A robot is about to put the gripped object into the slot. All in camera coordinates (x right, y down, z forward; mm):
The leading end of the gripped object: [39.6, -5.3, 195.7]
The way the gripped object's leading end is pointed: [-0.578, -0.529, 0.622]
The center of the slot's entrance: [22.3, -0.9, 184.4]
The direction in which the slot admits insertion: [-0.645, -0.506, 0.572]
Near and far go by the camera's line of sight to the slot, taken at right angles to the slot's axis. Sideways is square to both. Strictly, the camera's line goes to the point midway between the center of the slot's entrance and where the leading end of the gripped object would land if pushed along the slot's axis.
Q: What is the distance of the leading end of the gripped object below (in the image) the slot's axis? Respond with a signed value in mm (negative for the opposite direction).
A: -12.1
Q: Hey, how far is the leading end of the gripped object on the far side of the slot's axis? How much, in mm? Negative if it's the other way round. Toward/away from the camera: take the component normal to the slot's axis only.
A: +17.3
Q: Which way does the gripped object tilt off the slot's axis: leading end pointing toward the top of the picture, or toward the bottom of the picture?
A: up
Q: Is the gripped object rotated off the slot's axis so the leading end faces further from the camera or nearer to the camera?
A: further
